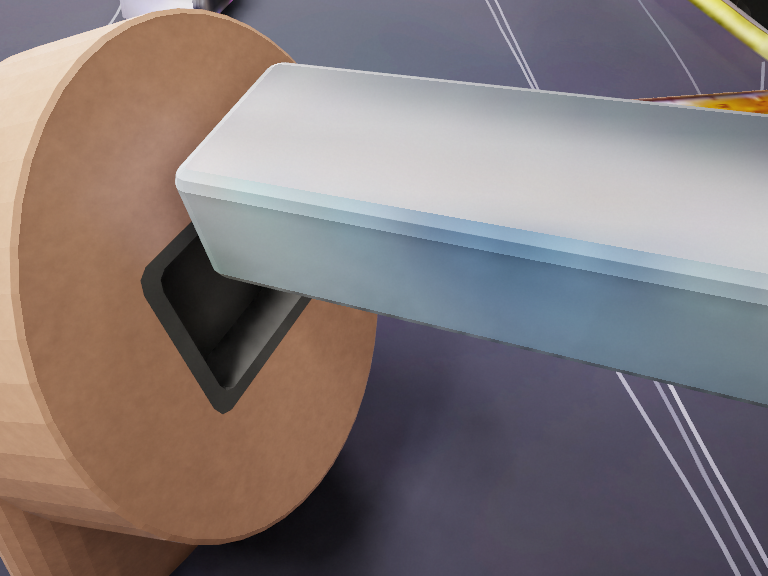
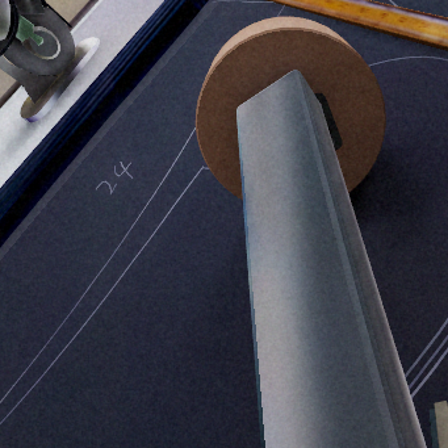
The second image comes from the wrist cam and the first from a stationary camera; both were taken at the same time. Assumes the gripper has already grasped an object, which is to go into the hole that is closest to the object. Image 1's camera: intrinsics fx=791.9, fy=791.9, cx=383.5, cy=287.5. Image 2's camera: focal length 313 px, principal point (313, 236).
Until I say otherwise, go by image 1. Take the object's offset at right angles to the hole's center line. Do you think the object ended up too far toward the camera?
Yes

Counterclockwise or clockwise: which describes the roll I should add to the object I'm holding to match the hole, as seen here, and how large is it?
Clockwise, 9°.

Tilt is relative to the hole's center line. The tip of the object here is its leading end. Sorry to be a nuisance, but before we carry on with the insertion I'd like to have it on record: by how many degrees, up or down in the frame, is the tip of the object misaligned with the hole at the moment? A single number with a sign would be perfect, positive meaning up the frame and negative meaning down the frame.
+15°

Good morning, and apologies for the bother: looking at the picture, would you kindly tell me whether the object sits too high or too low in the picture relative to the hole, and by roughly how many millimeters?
Too high, by 24.3 mm

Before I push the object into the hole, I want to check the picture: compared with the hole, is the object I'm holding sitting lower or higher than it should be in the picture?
higher

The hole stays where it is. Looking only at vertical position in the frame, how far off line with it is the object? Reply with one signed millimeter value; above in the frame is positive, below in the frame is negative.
+24.3 mm

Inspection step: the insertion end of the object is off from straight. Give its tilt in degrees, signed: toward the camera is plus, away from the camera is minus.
5°

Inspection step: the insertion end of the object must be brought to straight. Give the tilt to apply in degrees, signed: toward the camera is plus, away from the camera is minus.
-5°
